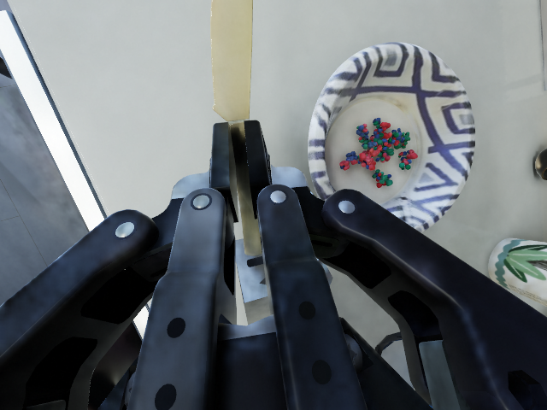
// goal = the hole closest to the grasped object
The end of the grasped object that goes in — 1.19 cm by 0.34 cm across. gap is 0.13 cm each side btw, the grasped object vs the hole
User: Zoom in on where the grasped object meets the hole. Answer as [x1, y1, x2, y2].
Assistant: [210, 180, 310, 280]
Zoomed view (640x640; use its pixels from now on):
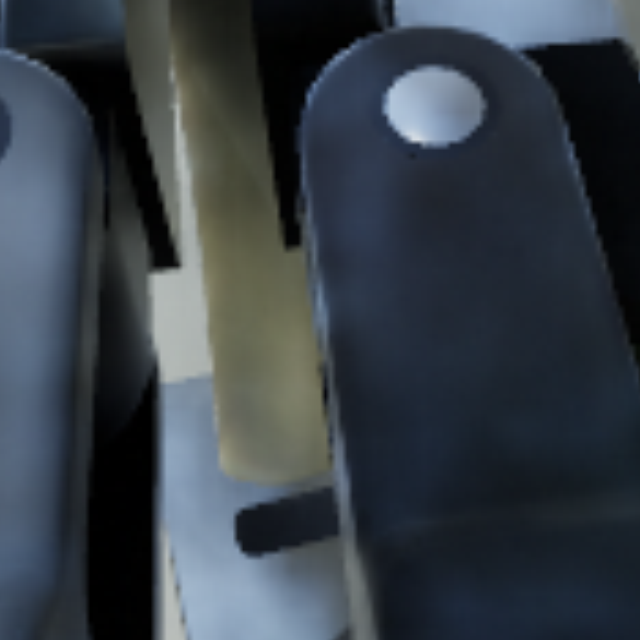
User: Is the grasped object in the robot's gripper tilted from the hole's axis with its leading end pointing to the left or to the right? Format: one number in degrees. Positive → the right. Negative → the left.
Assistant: +1
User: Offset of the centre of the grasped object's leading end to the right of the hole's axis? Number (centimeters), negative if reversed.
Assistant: -0.20
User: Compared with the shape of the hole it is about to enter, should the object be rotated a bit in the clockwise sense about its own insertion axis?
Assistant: No
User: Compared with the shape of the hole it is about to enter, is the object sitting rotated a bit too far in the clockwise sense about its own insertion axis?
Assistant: Yes
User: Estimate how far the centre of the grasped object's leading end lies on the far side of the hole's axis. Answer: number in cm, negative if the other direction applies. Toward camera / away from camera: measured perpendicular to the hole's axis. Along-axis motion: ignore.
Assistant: +0.27
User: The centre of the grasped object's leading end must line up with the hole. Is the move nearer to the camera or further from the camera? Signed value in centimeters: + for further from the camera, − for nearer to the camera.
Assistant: -0.27
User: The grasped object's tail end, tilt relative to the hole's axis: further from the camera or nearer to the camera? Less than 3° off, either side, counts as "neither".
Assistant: Further
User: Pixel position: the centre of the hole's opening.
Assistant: [305, 518]
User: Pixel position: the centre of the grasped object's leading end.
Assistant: [283, 478]
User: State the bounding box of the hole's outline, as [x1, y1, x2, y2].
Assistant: [233, 481, 376, 557]
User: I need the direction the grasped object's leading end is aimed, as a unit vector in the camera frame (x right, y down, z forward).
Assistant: [0.02, 0.84, 0.55]
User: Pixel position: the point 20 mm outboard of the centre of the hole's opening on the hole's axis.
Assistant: [298, 395]
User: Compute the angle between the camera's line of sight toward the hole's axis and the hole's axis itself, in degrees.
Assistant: 33°
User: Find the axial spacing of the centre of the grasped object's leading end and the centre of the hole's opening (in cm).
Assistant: 0.32 cm
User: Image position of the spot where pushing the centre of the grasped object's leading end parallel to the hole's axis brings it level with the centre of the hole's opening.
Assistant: [284, 497]
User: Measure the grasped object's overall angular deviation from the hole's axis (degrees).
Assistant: 9°
